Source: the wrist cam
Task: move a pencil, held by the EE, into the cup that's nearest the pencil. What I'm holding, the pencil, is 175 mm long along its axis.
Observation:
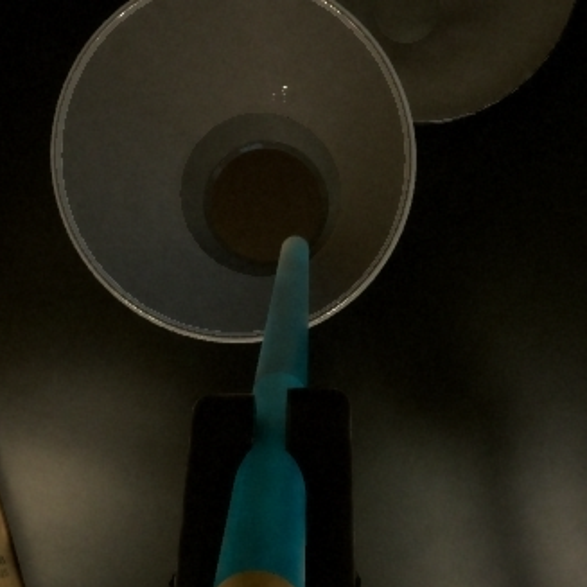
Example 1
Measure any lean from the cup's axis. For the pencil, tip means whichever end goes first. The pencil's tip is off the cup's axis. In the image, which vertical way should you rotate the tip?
Down

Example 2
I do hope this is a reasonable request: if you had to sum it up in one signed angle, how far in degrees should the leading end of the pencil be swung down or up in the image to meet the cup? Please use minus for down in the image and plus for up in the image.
-10°

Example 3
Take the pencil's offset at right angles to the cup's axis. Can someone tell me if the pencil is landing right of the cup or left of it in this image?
It's landing right of it.

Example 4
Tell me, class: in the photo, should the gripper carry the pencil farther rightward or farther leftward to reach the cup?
It should carry it farther leftward.

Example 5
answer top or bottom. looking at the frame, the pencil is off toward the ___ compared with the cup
bottom

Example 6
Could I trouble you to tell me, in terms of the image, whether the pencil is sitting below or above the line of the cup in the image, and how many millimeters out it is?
Below, 23.4 mm

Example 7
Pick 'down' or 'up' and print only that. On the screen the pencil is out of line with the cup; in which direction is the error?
down
